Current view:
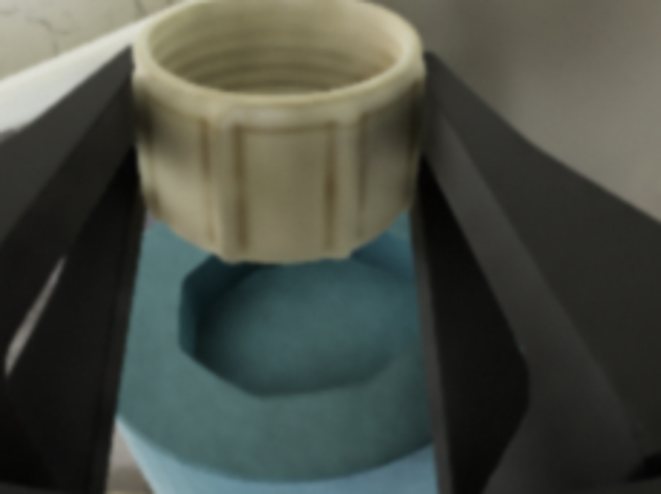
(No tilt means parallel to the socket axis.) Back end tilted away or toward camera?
away
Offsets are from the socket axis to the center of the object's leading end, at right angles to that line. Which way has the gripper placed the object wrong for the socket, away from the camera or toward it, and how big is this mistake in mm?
Toward the camera, 3.7 mm.
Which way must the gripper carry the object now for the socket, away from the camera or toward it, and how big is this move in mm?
Away from the camera, 3.7 mm.
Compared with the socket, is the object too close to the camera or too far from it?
Too close
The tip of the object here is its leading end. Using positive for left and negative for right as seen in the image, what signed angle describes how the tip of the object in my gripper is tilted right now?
9°
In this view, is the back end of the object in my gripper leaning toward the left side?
No
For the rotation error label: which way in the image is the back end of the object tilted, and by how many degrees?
Right, 9°
